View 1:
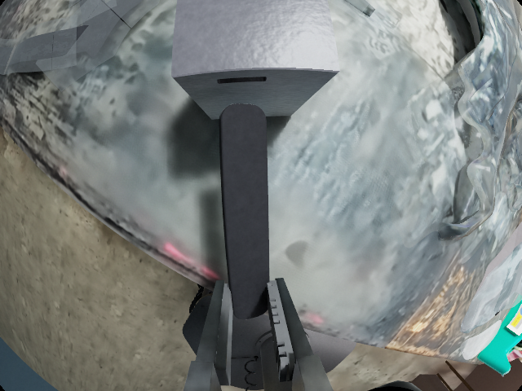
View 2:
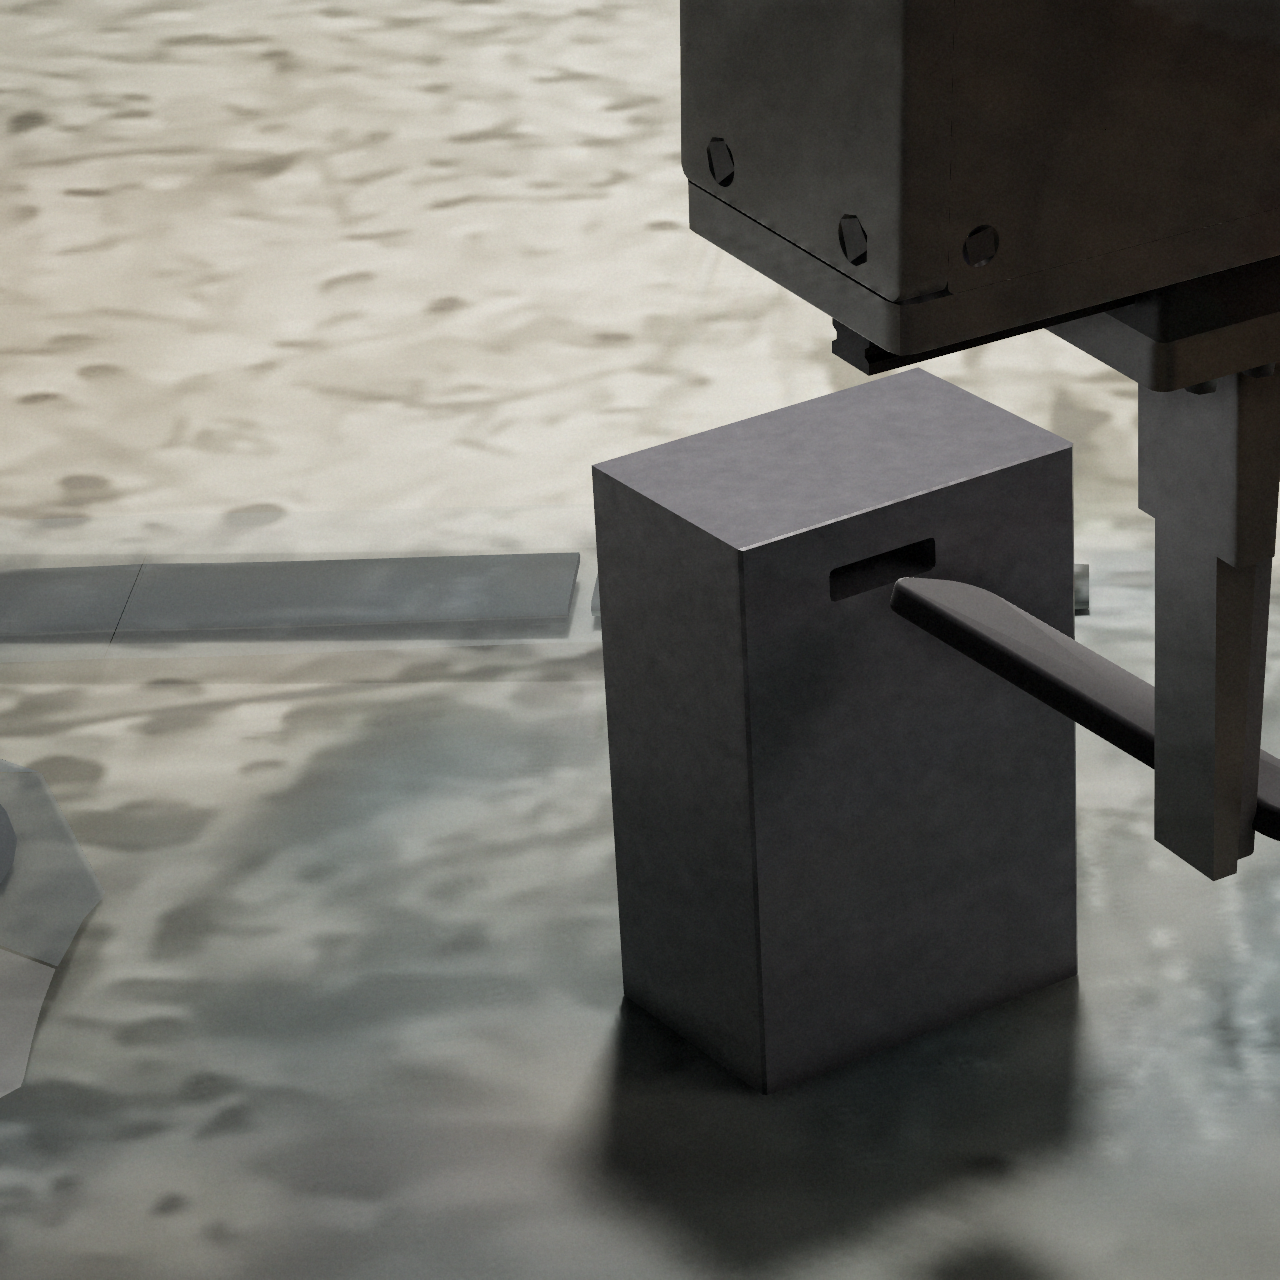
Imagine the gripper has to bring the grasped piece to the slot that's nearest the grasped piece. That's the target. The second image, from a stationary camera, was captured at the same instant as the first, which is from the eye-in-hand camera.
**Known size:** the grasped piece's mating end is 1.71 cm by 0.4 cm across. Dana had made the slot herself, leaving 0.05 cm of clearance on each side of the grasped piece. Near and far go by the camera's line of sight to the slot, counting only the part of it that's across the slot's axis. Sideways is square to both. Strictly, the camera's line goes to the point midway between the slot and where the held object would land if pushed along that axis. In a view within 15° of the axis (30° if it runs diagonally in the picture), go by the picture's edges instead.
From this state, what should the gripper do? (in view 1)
Turn the grasped piece 20° counterclockwise, as seen from its tail end. Then slide it straight in.
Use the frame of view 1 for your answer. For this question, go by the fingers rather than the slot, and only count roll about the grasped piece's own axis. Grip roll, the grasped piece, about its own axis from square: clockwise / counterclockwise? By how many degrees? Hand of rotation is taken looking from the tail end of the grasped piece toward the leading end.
clockwise, 19°
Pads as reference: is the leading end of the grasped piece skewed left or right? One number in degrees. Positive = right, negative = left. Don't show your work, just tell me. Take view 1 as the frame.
0
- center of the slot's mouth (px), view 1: [241, 79]
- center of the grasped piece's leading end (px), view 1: [242, 104]
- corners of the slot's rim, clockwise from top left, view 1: [216, 79], [267, 76], [265, 81], [217, 83]
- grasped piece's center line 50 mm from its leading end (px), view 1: [246, 239]
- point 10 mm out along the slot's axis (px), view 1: [242, 105]
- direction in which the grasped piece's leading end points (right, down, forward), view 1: [-0.02, -0.99, -0.17]
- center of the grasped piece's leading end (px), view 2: [924, 590]
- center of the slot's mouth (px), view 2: [882, 569]
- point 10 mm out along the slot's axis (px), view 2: [925, 593]
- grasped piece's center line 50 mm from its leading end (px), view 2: [1145, 722]
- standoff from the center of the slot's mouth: 10 mm
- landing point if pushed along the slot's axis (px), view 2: [882, 567]
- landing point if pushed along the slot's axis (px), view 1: [241, 79]
